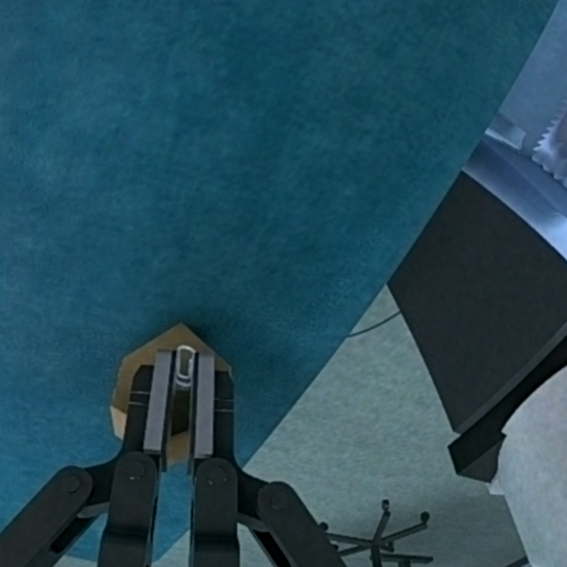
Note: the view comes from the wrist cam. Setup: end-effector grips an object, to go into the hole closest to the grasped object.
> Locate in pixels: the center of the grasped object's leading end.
(183, 385)
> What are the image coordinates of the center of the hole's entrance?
(173, 385)
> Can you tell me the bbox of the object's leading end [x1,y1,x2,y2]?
[175, 382, 190, 387]
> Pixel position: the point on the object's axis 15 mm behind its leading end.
(184, 366)
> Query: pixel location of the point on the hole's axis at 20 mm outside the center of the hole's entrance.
(174, 348)
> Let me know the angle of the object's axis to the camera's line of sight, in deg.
27
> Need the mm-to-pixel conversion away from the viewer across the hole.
1.8
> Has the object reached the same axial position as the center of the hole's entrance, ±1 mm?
no
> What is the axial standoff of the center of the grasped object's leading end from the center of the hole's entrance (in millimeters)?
5.5
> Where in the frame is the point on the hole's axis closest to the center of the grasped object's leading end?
(173, 375)
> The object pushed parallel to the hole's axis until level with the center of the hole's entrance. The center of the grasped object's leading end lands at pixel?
(182, 394)
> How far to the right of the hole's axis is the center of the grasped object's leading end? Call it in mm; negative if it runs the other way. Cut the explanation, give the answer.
3.9
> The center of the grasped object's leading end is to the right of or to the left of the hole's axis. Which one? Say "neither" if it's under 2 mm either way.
right
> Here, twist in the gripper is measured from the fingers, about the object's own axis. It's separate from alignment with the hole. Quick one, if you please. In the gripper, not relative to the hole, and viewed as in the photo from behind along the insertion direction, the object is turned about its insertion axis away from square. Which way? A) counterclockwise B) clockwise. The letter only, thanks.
B
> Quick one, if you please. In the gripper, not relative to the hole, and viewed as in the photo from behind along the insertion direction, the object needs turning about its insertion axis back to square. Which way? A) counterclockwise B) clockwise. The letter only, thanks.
A
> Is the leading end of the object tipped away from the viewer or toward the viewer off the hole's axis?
away
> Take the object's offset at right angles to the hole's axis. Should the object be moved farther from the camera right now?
Yes
